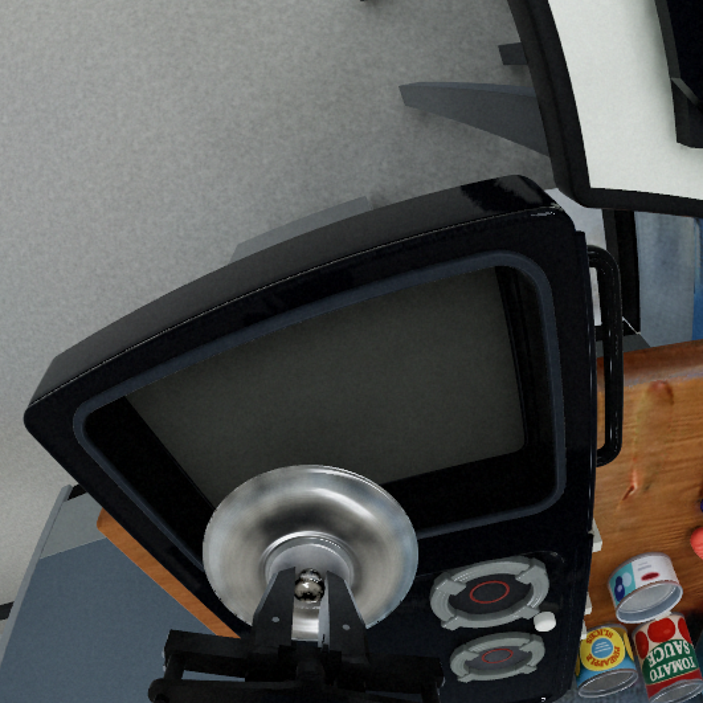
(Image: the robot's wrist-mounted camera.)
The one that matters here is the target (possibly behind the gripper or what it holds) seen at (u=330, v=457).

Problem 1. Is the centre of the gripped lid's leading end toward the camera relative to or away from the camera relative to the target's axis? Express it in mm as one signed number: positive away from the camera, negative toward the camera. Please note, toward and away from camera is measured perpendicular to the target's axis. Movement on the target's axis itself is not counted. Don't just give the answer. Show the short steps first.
Leading end at (310, 562), target at (330, 457)
Gap along the axis ≈ 47.8 mm
Pushed straight in, it lands at (313, 485)
Its miss has a component of 28.2 px away from the camera
Scale that way ≈ 1.47 px/mm
Offset = 28.2 / 1.47 = 19.2 mm
=> 19.2
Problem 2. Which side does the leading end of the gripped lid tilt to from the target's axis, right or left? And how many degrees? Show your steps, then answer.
Leading end at (310, 562)
10 mm back along its center line: (309, 576)
If it were straight, that would be at (309, 581)
The difference has a component of 0.3 px right
At about 2.34 px/mm, that's 0.3 / 2.34 = 0.1 mm
Its back end leans asin(0.1 / 10) = 1° that way, so its leading end points left
=> Left, 1 degree
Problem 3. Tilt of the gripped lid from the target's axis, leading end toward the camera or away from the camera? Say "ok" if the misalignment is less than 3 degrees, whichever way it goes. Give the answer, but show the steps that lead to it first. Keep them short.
Leading end at (310, 562)
10 mm back along its center line: (309, 576)
If it were straight, that would be at (309, 581)
The difference has a component of 4.0 px toward the camera
At about 1.29 px/mm, that's 4.0 / 1.29 = 3.1 mm
Its back end leans asin(3.1 / 10) = 18° that way, so its leading end points away from the camera
=> Away
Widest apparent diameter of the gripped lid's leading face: 215 px
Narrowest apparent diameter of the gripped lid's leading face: 175 px
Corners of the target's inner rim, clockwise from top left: (69, 423), (533, 257), (557, 503), (214, 578)
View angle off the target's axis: 42 degrees
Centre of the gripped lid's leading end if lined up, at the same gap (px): (329, 536)
